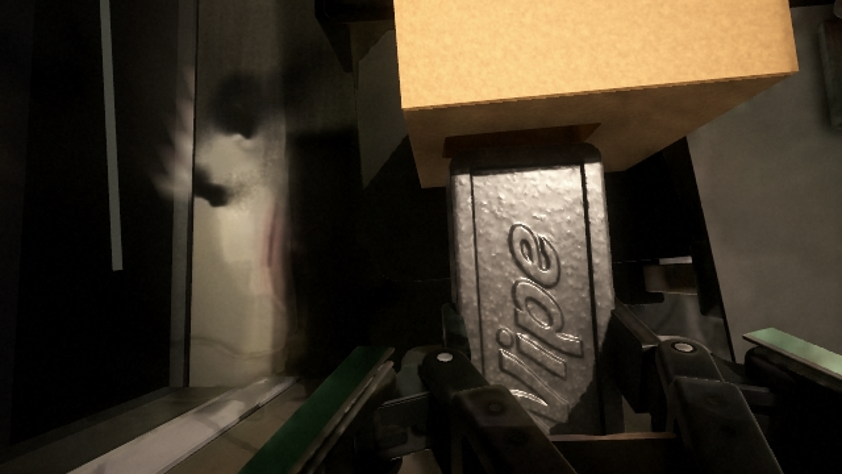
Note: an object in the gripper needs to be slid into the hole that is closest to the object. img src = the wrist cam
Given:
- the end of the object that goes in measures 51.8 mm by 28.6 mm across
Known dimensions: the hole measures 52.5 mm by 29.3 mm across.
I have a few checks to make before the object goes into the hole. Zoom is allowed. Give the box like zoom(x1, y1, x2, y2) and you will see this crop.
zoom(280, 40, 700, 460)
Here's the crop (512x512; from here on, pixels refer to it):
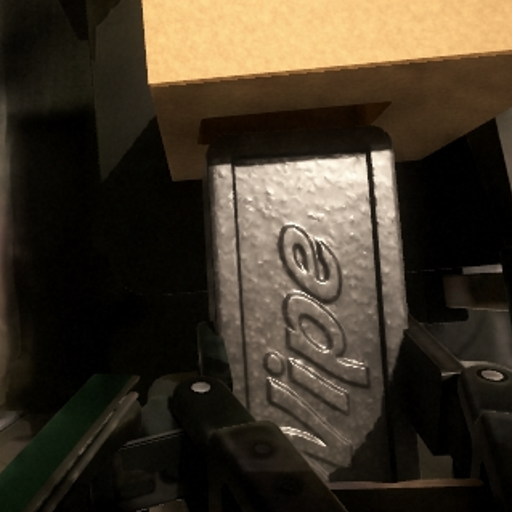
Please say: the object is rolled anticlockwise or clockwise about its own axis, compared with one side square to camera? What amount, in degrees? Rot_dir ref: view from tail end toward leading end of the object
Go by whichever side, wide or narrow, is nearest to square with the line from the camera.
Clockwise, 10°
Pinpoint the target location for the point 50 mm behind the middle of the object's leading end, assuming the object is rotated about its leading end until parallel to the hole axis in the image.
(305, 309)
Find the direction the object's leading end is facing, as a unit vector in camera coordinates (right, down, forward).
[-0.05, -0.99, 0.10]
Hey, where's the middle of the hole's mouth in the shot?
(287, 125)
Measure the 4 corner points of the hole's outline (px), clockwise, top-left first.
(197, 118), (396, 100), (364, 130), (197, 145)
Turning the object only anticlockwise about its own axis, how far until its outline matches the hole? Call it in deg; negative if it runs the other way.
0
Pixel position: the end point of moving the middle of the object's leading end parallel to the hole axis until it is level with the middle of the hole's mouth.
(287, 127)
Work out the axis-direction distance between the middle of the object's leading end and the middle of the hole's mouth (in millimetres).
3.3 mm
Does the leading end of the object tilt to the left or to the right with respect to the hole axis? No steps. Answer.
Right
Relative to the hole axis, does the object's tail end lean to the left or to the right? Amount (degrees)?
Left, 2°
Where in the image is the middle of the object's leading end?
(288, 138)
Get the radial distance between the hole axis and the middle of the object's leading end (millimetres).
2.4 mm
